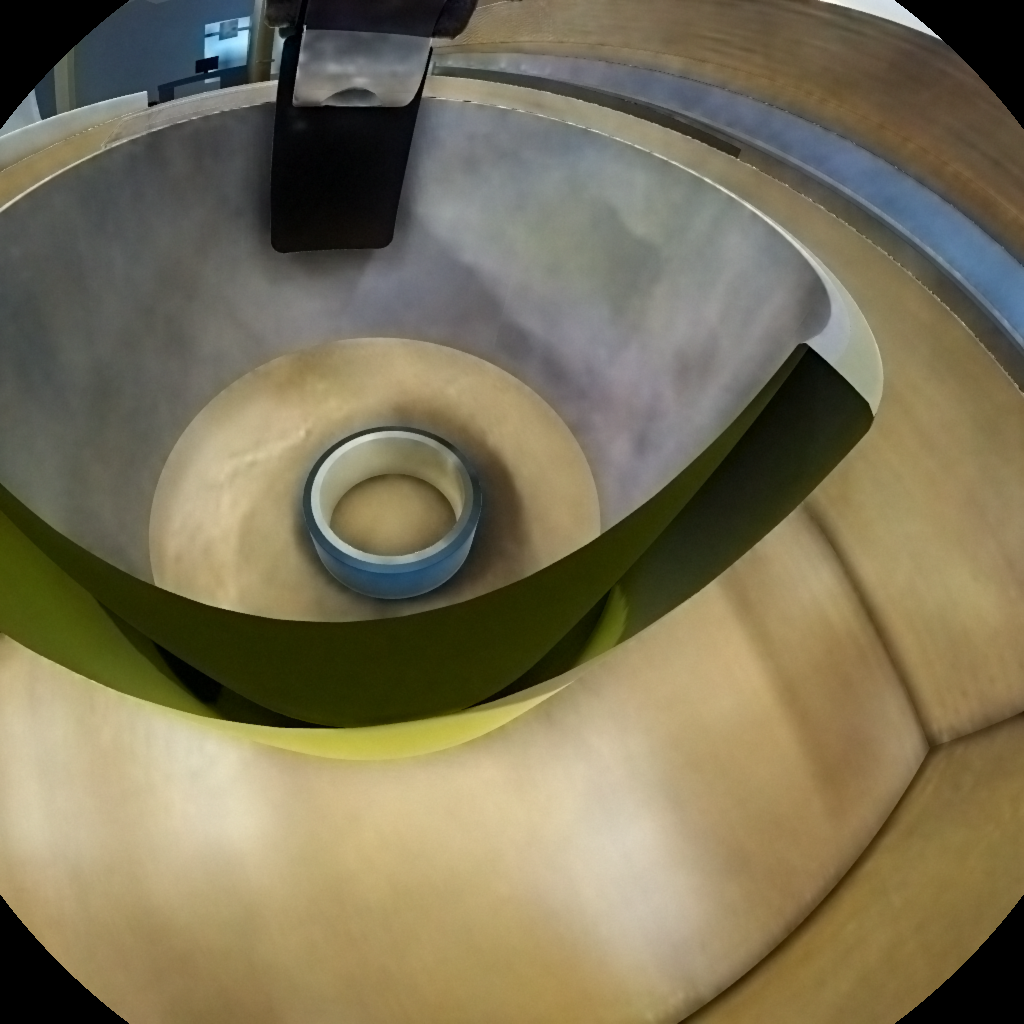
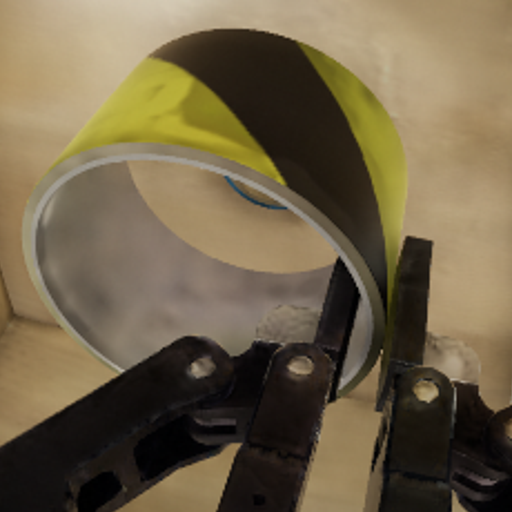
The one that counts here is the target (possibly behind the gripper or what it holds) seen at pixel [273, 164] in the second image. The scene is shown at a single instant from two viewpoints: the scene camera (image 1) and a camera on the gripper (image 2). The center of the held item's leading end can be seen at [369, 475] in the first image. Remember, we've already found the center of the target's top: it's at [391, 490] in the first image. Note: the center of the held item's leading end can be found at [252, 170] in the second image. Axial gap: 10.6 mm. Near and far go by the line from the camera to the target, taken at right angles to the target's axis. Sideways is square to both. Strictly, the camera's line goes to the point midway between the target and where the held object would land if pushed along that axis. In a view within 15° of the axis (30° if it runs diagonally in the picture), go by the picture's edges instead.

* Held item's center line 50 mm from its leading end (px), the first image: [369, 141]
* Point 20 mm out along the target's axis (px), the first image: [389, 413]
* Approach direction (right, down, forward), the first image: [-0.20, 0.55, 0.81]
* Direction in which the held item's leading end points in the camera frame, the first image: [-0.21, 0.55, 0.81]
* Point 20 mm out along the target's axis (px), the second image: [256, 205]
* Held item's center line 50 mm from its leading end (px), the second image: [194, 297]
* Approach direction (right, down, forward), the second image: [0.18, -0.55, 0.82]
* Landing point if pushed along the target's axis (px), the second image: [261, 149]
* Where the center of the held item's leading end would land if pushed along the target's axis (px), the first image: [372, 511]
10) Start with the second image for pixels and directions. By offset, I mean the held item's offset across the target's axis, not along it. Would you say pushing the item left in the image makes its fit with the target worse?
Yes
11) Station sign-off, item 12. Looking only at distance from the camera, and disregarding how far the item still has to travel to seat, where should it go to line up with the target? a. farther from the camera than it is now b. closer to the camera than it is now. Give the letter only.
a
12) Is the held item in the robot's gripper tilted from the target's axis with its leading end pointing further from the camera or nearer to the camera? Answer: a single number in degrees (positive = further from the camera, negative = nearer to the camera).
0
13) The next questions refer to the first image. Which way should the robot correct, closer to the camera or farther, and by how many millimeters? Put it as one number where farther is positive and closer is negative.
+4 mm
